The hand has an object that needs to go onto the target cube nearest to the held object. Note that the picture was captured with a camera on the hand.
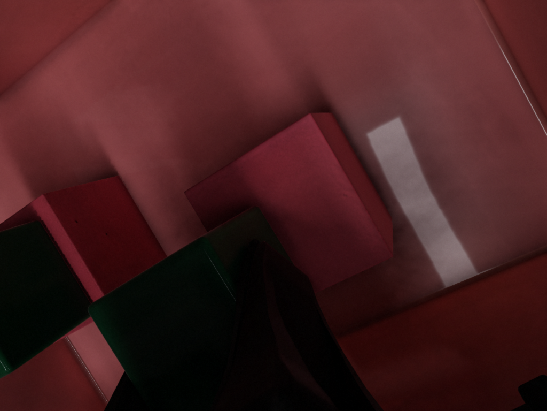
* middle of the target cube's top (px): (282, 223)
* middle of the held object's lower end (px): (241, 285)
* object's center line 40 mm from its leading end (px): (195, 331)
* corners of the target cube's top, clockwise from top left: (181, 191), (310, 110), (394, 257), (258, 321)
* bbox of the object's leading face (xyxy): [164, 203, 324, 360]
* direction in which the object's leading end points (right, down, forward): [0.28, -0.19, 0.94]
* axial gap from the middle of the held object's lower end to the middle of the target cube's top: 3.0 mm
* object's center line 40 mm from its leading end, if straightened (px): (199, 333)
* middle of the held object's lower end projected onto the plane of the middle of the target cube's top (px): (243, 282)

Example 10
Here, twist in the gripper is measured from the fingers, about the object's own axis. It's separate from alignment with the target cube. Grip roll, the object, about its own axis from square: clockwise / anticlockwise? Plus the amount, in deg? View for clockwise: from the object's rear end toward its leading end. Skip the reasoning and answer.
clockwise, 7.3 degrees

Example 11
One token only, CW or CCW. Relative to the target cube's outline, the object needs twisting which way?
CW

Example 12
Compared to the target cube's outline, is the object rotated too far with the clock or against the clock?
against

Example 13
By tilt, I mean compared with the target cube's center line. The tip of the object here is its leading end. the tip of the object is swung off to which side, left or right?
right

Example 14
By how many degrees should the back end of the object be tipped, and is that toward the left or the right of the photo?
1.7°, toward the right.

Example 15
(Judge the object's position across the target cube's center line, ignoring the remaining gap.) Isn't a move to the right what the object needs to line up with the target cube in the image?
Yes

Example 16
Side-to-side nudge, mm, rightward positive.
16.0 mm

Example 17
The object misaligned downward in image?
Yes

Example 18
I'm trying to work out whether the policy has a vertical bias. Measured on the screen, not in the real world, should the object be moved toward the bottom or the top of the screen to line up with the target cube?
Top
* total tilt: 1.9 degrees
